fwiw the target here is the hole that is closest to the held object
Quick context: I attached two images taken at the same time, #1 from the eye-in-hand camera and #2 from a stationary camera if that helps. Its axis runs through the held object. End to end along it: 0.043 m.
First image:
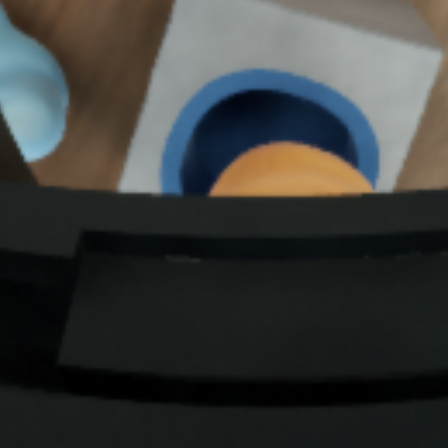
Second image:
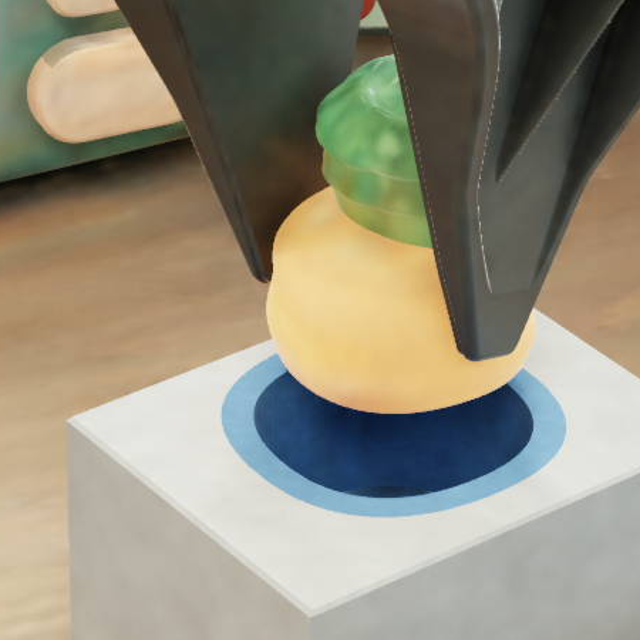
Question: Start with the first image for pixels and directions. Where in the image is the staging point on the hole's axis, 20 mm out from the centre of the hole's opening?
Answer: [266, 213]

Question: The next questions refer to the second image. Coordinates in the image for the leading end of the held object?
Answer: [397, 348]

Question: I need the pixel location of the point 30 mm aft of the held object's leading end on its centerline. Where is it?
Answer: [408, 168]

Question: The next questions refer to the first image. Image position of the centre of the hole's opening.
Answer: [269, 172]

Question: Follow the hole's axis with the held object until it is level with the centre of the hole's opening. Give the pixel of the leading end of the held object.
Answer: [290, 203]

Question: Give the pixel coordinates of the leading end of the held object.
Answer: [290, 215]

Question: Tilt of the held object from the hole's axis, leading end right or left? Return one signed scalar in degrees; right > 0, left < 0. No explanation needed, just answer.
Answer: 1

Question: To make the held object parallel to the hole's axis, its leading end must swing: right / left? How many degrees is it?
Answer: left, 1°

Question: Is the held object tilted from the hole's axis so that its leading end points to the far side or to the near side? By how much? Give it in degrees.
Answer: near side, 1°

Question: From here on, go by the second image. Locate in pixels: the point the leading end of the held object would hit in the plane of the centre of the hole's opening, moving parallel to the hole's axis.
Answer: [396, 383]

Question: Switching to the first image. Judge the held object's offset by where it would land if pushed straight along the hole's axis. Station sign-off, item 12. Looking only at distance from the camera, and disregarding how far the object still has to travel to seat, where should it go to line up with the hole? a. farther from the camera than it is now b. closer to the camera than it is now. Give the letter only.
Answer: b

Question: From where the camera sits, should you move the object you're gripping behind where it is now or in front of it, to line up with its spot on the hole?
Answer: In front

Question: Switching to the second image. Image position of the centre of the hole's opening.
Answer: [392, 418]

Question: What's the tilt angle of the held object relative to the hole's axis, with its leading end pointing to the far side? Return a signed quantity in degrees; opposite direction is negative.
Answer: -1

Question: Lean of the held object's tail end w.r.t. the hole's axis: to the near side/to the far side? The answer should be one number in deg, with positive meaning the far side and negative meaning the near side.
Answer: 1

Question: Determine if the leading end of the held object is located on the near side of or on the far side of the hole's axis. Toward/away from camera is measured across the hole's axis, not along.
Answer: far side
